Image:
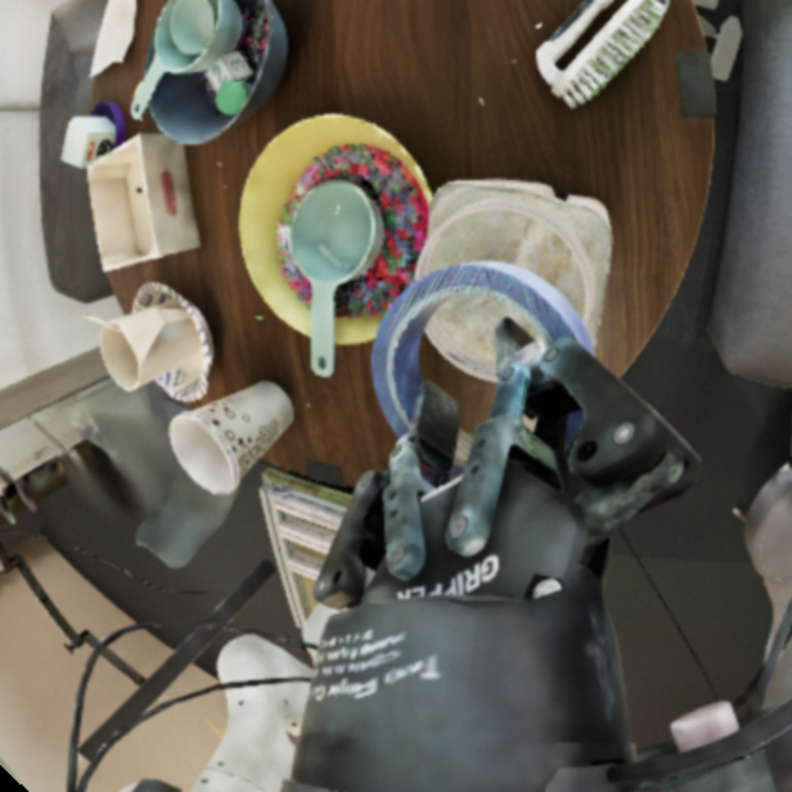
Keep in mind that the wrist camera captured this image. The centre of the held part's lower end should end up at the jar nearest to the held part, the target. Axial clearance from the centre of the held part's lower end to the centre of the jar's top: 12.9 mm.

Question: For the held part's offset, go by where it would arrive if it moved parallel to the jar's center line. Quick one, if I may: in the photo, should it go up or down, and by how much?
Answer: Up, 30 mm
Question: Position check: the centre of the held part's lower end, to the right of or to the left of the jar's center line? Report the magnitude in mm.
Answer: 0 mm
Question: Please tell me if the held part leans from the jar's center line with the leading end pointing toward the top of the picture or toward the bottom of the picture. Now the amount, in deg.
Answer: Down, 6°
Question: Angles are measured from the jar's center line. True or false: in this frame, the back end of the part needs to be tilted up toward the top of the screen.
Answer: False
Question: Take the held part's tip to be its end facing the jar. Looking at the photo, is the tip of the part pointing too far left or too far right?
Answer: It's pointing too far right.
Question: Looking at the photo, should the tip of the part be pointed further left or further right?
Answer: It should be pointed further left.
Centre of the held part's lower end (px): [490, 366]
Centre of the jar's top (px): [498, 298]
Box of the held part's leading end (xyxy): [399, 261, 595, 460]
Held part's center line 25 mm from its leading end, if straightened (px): [476, 389]
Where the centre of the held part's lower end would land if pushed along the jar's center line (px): [496, 356]
